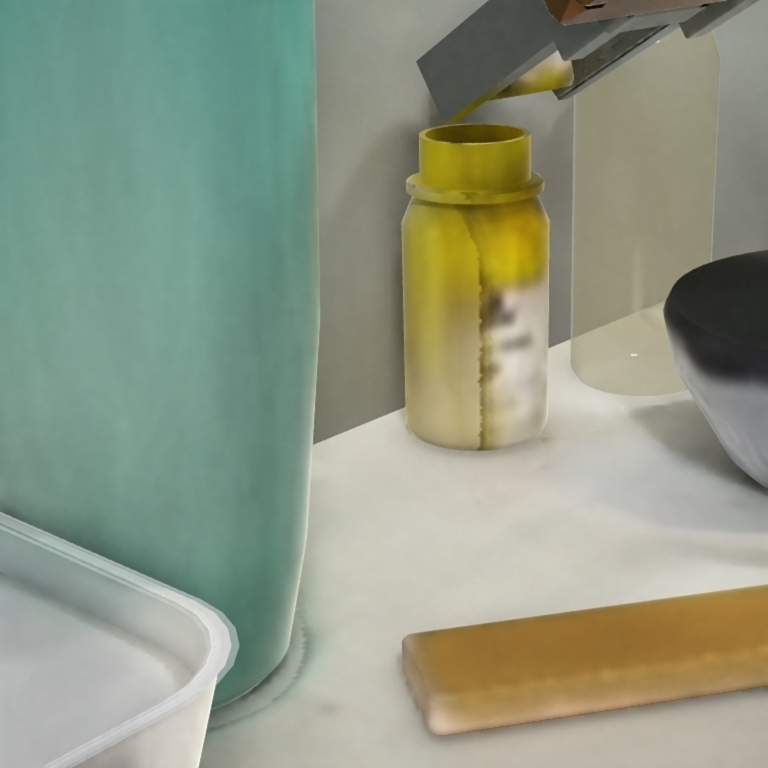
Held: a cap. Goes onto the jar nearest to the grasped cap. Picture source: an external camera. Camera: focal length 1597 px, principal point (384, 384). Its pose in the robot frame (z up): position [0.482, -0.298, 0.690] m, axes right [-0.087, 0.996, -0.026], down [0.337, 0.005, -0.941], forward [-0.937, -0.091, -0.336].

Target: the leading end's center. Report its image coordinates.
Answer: (508, 95)
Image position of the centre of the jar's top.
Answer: (474, 133)
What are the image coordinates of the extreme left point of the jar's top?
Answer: (418, 134)
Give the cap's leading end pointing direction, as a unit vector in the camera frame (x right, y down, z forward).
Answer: [0.16, 0.97, 0.20]
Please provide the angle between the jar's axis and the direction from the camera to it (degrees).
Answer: 79.2
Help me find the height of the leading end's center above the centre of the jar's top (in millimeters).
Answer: 7.3
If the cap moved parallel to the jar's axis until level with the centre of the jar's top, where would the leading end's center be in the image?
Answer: (508, 126)
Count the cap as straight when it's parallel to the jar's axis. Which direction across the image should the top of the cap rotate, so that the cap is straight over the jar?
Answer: Right
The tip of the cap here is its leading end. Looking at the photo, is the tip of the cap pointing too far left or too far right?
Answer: It's pointing too far right.
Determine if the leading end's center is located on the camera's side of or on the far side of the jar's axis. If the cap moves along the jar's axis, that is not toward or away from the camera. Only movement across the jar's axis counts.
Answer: Far side
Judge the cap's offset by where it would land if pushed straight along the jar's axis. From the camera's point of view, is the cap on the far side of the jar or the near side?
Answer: The far side
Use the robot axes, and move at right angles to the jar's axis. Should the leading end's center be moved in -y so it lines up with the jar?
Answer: Yes
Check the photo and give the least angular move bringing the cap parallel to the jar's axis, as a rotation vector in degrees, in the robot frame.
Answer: [-9, 7, 0]
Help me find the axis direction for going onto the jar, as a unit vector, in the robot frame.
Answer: [0.00, 0.00, -1.00]
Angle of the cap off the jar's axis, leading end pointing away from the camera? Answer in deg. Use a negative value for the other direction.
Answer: -7.5
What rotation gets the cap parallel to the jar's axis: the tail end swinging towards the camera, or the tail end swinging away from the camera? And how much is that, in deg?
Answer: 7.5° towards
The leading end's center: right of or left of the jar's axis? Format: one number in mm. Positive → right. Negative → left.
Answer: 7.9
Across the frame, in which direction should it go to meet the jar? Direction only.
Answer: left
